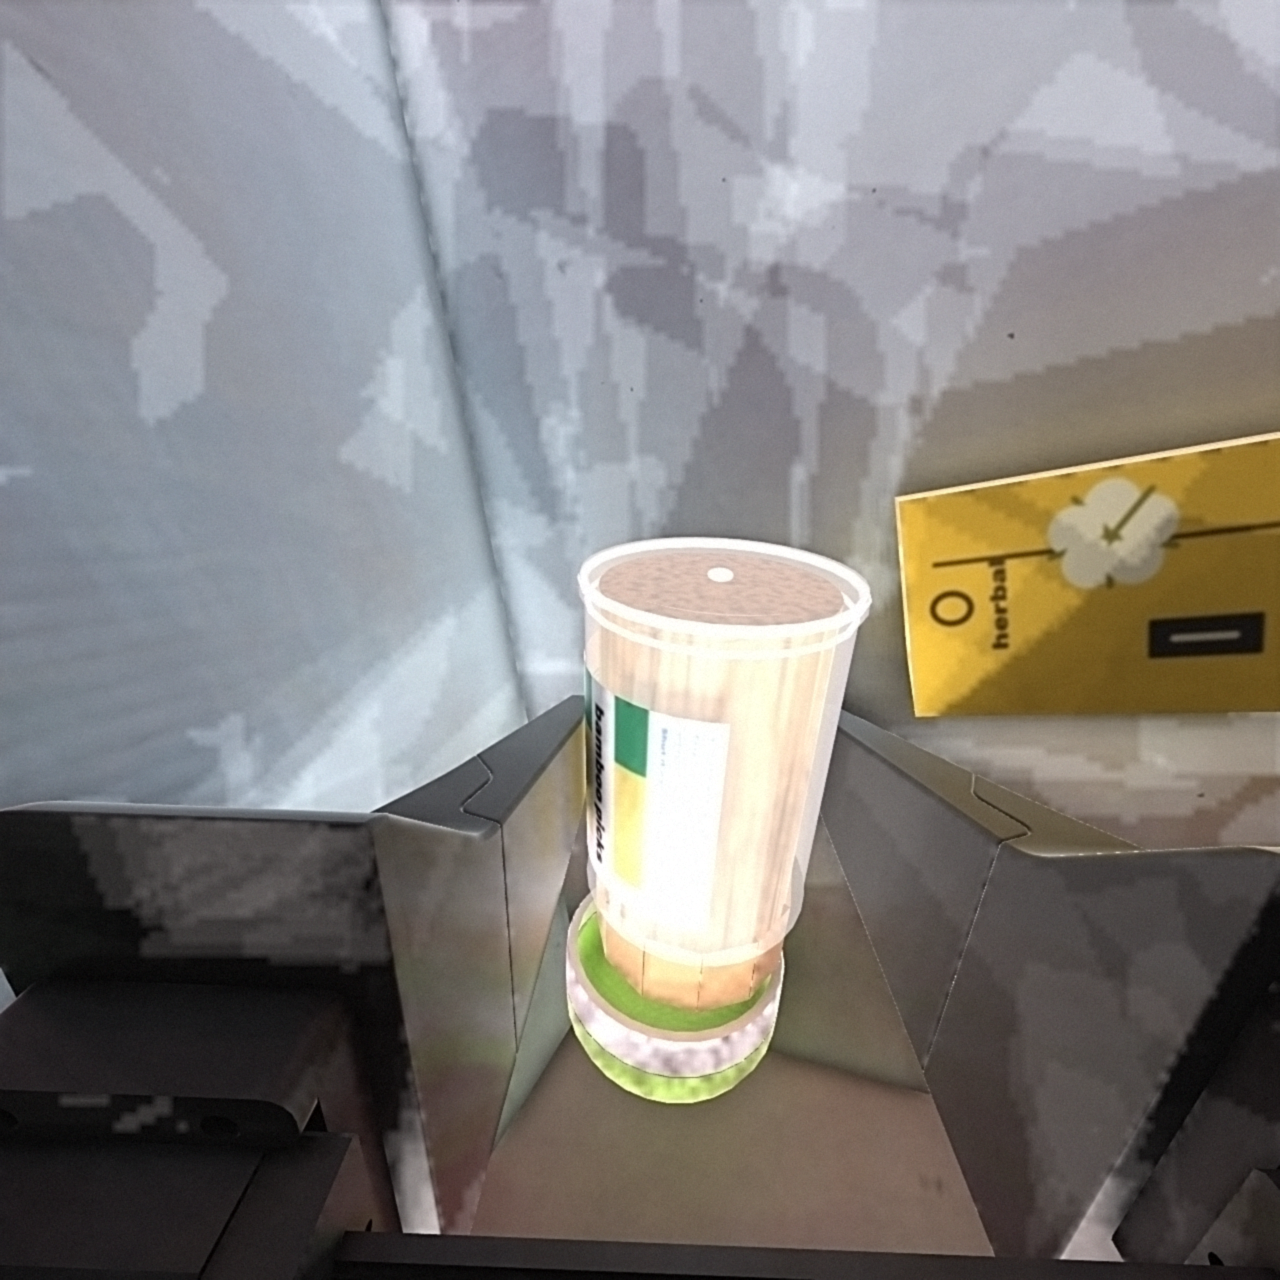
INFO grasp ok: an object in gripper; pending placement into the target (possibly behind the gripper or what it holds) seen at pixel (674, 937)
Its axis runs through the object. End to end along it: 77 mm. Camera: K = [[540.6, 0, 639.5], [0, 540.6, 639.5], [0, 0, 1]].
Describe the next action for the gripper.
Tilt the object's rear end 8 degrees away from the camera, pivoting on its leading end. Move the object 2.6 mm left and 2.9 mm toward the camera. Then slide it straight in.
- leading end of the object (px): (689, 916)
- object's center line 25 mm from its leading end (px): (697, 827)
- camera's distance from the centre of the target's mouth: 13.0 cm
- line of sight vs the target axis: 45 degrees
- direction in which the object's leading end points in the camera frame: [-0.03, 0.91, 0.41]
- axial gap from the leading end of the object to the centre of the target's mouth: 3.0 mm
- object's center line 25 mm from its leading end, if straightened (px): (698, 816)
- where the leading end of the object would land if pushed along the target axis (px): (688, 928)
